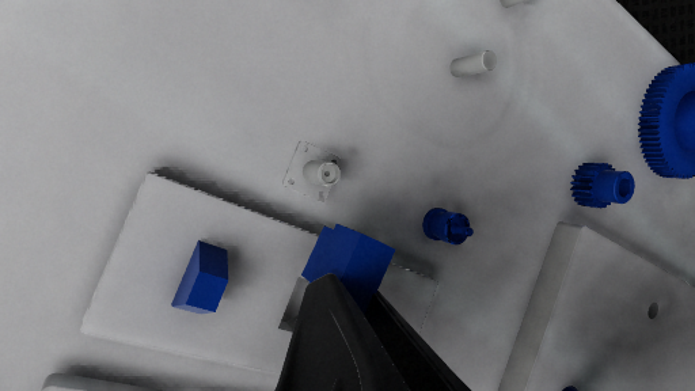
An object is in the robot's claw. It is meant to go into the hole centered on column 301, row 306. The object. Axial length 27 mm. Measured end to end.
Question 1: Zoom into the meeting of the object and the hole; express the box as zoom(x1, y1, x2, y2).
zoom(140, 50, 460, 370)
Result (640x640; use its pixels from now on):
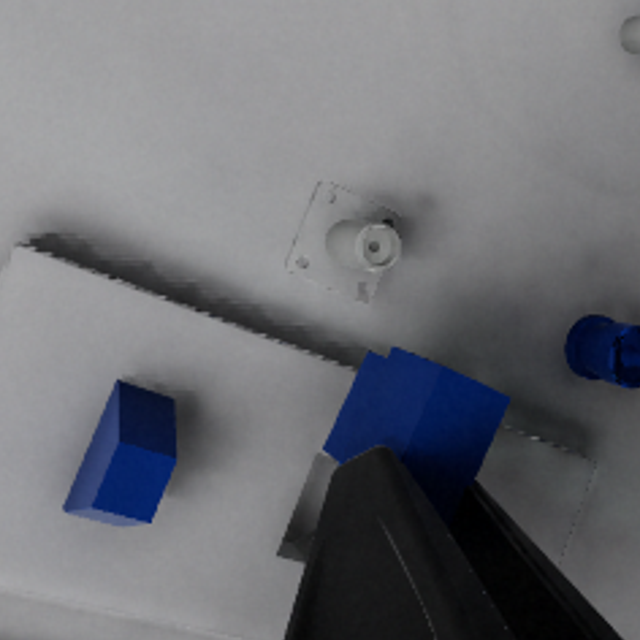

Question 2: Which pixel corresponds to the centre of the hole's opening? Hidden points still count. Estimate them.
(322, 511)

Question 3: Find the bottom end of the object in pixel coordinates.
(367, 408)

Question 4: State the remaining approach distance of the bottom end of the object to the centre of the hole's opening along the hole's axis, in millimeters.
14.6 mm

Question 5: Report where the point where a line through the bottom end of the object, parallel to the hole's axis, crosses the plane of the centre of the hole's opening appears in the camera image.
(334, 390)

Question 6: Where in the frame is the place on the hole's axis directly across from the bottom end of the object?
(354, 540)

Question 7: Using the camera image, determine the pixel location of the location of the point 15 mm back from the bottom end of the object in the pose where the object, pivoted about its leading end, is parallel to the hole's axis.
(407, 431)

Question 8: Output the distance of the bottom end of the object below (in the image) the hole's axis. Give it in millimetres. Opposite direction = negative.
-21.3

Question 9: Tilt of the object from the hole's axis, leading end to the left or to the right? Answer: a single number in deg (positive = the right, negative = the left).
0

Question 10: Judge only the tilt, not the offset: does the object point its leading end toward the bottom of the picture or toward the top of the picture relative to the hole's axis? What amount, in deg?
0°
